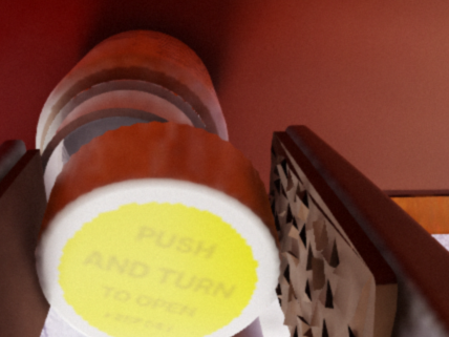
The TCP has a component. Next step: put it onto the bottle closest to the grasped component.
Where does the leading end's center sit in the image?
(158, 219)
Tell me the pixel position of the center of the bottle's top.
(121, 194)
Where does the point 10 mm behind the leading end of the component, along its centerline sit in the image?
(158, 259)
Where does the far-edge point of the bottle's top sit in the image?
(114, 270)
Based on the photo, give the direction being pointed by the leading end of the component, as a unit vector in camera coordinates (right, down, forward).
[-0.06, -0.64, 0.76]
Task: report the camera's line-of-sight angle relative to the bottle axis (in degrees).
25°
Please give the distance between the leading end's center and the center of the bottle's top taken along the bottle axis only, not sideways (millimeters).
3.8 mm
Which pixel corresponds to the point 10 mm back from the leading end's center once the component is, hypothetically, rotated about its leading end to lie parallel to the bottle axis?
(157, 249)
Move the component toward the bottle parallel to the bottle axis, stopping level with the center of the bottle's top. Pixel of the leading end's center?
(159, 209)
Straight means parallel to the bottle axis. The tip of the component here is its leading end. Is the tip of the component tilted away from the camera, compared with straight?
No
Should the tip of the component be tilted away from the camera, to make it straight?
Yes
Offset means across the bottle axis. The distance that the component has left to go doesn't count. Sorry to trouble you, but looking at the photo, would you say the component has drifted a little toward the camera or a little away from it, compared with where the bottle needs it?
away
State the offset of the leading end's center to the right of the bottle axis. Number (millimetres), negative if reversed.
6.9
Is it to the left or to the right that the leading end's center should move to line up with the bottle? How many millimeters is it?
left, 6.9 mm
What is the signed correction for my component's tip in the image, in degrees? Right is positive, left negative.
2°
